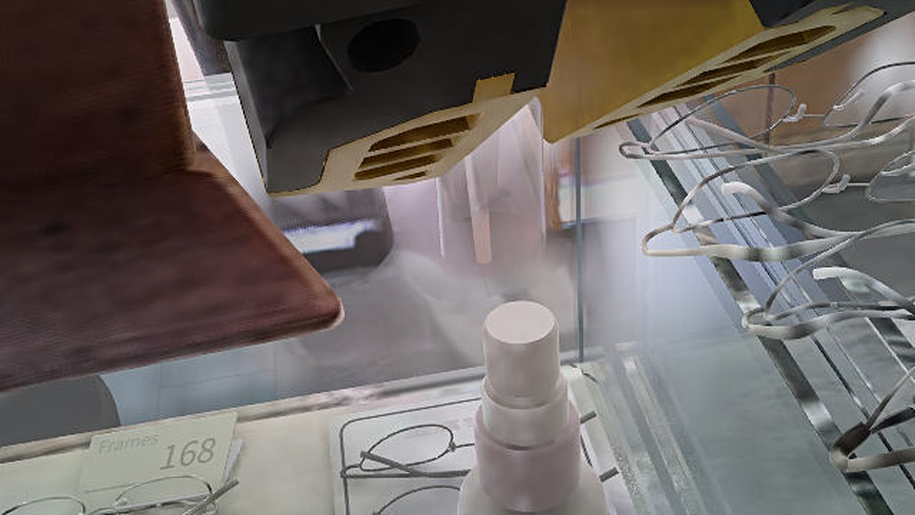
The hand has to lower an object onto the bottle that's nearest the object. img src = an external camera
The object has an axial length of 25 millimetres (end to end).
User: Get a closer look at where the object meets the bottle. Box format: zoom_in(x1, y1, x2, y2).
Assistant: zoom_in(310, 90, 640, 420)
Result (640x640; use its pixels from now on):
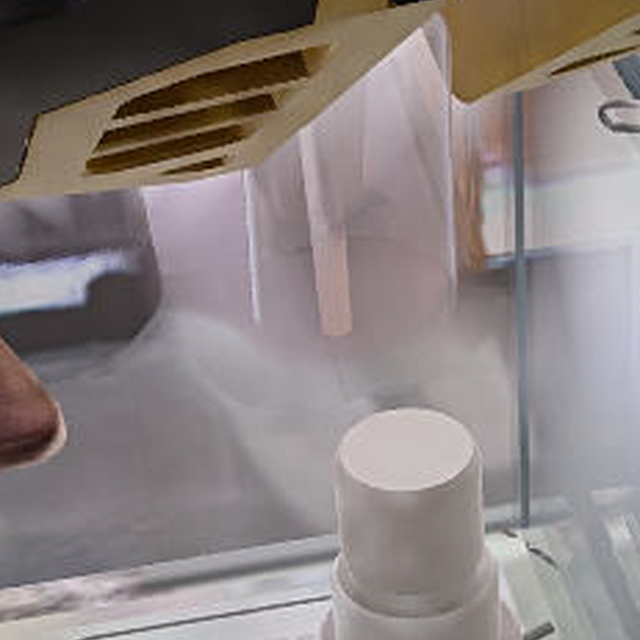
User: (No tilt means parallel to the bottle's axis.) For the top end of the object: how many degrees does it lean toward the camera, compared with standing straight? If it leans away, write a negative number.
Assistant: +4°
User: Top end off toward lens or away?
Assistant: toward
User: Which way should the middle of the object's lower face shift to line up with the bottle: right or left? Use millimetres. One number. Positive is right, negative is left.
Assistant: 3.3
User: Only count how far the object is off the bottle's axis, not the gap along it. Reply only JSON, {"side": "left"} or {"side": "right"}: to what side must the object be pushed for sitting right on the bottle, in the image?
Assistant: {"side": "right"}
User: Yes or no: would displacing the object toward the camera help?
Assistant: No
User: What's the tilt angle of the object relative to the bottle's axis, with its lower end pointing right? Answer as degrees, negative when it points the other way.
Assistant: -1
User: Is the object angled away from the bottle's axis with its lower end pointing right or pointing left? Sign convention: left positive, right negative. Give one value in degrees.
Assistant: 1
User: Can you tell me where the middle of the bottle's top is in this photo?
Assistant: (406, 448)
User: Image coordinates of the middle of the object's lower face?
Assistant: (354, 295)
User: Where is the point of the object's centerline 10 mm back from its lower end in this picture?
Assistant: (349, 192)
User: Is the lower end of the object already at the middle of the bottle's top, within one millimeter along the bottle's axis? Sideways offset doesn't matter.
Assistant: No
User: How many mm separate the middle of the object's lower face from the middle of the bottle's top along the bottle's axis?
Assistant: 18.2 mm
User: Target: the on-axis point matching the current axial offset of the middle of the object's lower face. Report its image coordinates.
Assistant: (394, 271)
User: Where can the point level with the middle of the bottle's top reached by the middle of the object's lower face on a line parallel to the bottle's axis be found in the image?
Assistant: (368, 474)
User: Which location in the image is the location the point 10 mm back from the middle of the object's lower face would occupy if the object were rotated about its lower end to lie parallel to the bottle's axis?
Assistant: (345, 187)
